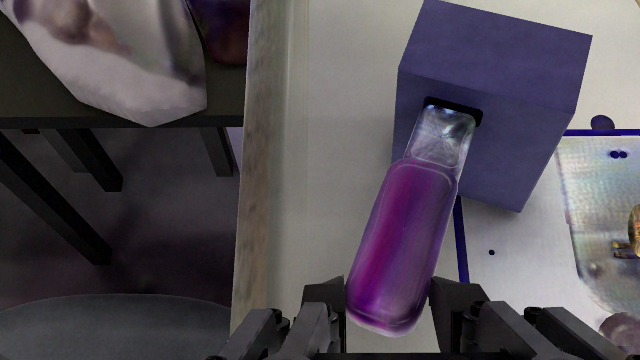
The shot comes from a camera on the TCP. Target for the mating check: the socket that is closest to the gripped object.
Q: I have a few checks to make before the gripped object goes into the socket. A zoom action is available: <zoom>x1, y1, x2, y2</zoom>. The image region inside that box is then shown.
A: <zoom>320, 30, 600, 310</zoom>
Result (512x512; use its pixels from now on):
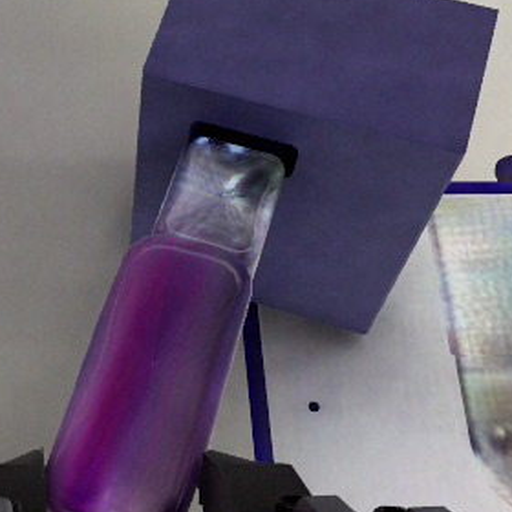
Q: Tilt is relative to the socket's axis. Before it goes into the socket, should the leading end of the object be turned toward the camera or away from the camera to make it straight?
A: toward
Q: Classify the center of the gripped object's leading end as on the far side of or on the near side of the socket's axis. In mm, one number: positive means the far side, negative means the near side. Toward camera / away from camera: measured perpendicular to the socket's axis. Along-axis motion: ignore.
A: 1.7
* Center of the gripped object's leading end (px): [235, 158]
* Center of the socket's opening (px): [241, 149]
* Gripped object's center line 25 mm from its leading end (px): [207, 241]
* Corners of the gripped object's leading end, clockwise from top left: [193, 130], [286, 153], [277, 185], [187, 161]
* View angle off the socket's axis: 57 degrees
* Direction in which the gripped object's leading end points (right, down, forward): [0.35, -0.78, 0.51]
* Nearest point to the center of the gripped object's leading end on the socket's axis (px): [239, 155]
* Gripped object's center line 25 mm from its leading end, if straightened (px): [205, 248]
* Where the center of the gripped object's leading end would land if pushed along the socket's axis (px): [237, 152]
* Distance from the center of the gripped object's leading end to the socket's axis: 1.8 mm
